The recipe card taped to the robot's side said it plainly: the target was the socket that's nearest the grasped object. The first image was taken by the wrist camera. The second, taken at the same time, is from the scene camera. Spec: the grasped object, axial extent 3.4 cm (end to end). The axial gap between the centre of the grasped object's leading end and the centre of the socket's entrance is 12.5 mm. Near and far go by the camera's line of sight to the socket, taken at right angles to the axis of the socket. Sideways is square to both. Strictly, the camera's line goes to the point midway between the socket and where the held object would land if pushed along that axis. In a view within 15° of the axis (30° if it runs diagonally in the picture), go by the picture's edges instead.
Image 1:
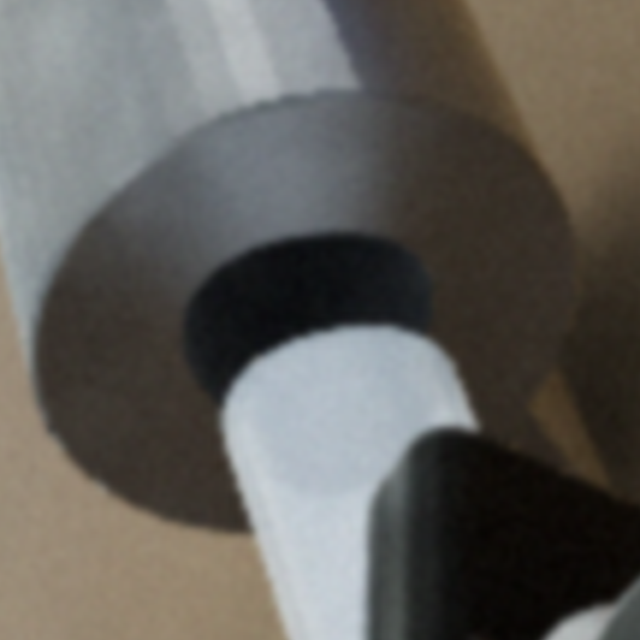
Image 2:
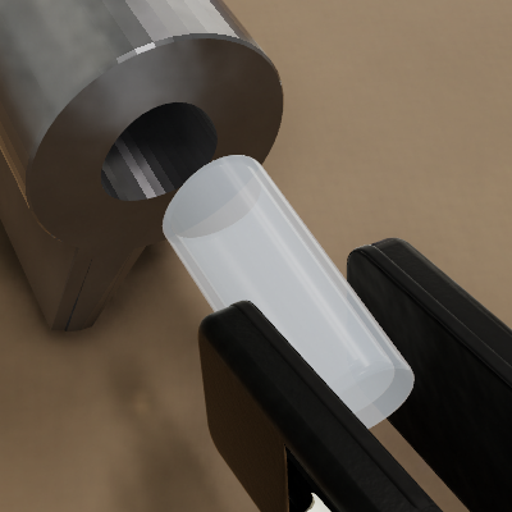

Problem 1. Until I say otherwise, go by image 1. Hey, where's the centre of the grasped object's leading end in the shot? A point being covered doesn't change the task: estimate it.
(339, 416)
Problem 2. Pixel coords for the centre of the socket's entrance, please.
(308, 331)
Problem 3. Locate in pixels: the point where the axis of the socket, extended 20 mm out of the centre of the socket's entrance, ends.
(375, 525)
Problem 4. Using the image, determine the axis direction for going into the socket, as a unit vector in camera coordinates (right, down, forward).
[-0.18, -0.67, 0.72]
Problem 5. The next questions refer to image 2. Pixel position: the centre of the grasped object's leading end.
(216, 201)
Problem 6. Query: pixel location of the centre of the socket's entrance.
(160, 154)
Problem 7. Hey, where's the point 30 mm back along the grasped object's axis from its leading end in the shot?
(340, 379)
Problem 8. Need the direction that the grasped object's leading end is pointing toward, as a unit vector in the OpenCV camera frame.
[-0.40, -0.70, 0.59]
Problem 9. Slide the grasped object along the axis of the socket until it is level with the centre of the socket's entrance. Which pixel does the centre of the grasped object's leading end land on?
(175, 139)
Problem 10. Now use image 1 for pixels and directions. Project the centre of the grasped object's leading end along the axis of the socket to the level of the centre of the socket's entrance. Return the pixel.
(298, 299)
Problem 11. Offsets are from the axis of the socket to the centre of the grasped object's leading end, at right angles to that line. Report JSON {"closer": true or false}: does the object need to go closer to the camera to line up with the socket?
{"closer": false}
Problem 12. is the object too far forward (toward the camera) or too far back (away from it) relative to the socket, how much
too far forward, 3 mm
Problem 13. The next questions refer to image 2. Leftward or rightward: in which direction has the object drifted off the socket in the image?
Rightward
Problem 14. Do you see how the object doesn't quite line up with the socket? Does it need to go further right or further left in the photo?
It needs to go further left.
